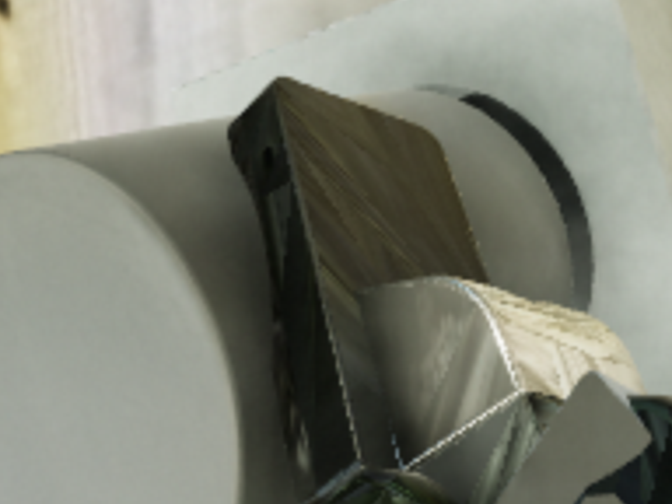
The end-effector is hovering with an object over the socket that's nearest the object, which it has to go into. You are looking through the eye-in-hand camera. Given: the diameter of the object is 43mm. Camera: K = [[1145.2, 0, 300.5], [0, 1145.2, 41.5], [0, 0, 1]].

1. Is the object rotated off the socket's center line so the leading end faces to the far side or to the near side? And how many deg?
Near side, 3°
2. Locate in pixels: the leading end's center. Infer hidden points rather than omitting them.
(415, 255)
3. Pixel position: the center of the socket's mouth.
(432, 252)
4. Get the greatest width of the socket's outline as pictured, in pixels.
342 px
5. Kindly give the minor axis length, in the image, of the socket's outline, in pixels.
293 px
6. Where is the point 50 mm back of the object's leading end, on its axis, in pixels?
(140, 364)
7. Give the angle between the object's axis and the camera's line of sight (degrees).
34°
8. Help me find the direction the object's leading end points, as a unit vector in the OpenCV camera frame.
[0.59, -0.05, 0.80]
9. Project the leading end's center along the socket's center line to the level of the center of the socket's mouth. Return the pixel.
(430, 252)
